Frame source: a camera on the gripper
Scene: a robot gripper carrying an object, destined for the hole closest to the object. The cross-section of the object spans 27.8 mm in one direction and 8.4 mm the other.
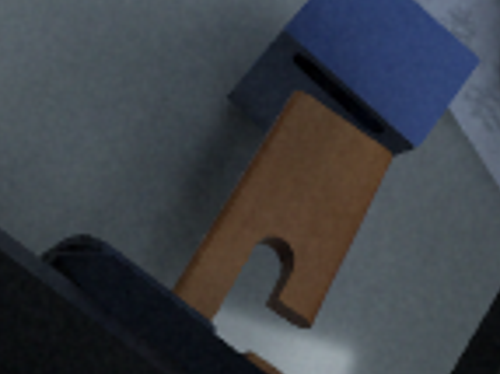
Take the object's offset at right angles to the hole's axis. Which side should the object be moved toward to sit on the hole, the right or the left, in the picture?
left
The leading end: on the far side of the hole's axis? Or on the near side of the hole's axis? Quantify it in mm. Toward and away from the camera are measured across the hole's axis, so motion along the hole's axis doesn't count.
Unclear from this view: somewhere between 15 mm to the near side and 4 mm to the near side. I'd look again from closer, or from another side.
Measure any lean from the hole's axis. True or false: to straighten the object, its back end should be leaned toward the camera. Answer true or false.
false
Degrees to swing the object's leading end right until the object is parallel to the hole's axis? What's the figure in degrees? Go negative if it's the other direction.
8
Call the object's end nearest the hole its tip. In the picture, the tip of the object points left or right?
left
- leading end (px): x=341, y=127
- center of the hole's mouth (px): x=337, y=94
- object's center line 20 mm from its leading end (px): x=300, y=201
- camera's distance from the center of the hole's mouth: 20.4 cm
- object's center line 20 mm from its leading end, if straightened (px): x=287, y=196
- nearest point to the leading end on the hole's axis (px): x=318, y=118
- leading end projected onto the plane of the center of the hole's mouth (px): x=361, y=102
